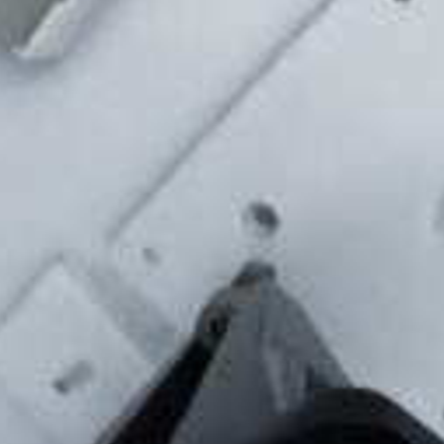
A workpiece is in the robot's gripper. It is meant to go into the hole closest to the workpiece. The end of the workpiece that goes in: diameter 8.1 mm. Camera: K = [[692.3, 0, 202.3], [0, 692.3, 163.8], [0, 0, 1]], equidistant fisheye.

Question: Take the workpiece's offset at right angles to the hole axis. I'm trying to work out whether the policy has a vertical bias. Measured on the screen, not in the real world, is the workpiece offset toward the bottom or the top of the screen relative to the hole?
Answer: Bottom

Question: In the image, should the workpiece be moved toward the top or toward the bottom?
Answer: Top

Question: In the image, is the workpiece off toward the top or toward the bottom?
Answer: Bottom

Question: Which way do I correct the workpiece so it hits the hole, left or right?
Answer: left

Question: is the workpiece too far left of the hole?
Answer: no
